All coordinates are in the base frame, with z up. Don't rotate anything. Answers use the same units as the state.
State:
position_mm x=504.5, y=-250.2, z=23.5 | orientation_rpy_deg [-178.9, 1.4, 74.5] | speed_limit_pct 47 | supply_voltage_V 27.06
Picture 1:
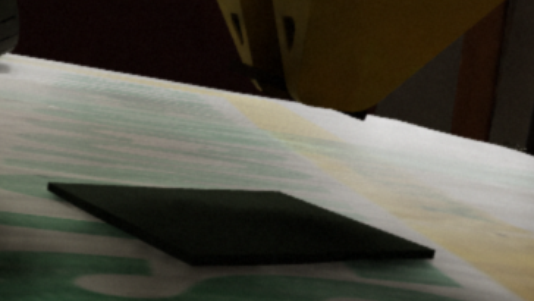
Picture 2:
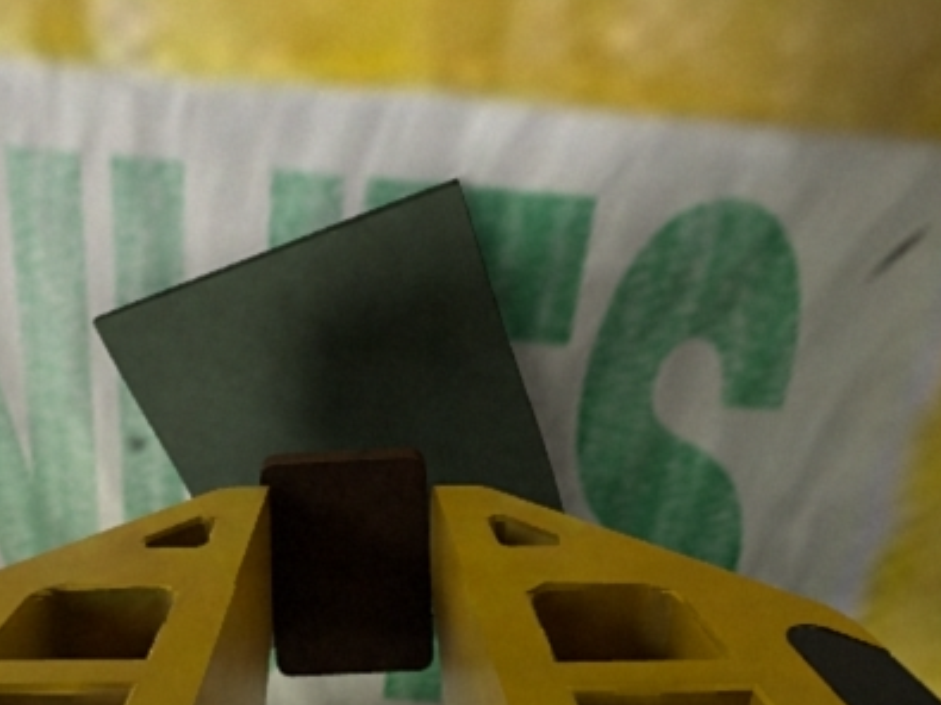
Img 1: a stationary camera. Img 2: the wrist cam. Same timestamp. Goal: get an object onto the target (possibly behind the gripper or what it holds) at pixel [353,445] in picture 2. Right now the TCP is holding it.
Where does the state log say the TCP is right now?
x=504.5, y=-250.2, z=23.5
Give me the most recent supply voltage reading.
27.06 V
